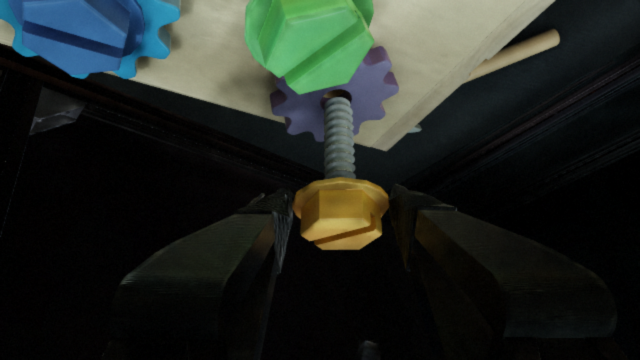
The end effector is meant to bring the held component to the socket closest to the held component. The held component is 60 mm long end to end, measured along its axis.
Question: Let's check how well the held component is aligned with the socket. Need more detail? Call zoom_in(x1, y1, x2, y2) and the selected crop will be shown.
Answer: zoom_in(280, 30, 430, 180)
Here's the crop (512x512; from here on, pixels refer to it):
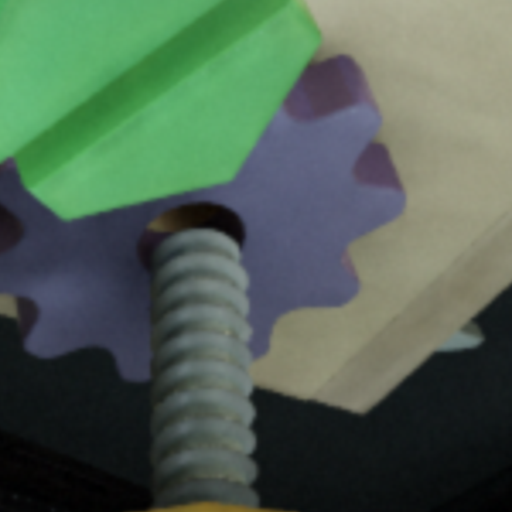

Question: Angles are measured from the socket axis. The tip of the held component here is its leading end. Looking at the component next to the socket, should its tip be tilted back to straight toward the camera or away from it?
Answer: Its tip should be tilted back toward the camera.

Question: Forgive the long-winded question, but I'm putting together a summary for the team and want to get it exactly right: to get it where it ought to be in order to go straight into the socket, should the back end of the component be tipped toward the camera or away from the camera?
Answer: Away

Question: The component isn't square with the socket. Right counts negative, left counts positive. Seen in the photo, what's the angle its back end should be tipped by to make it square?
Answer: -10°

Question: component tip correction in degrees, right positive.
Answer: -10

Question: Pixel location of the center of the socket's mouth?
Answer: [191, 243]

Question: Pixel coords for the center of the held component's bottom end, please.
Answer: [195, 256]

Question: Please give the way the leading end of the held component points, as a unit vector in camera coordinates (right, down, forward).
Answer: [0.01, -0.84, 0.55]

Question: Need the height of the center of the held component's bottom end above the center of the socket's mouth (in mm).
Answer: 1.8 mm
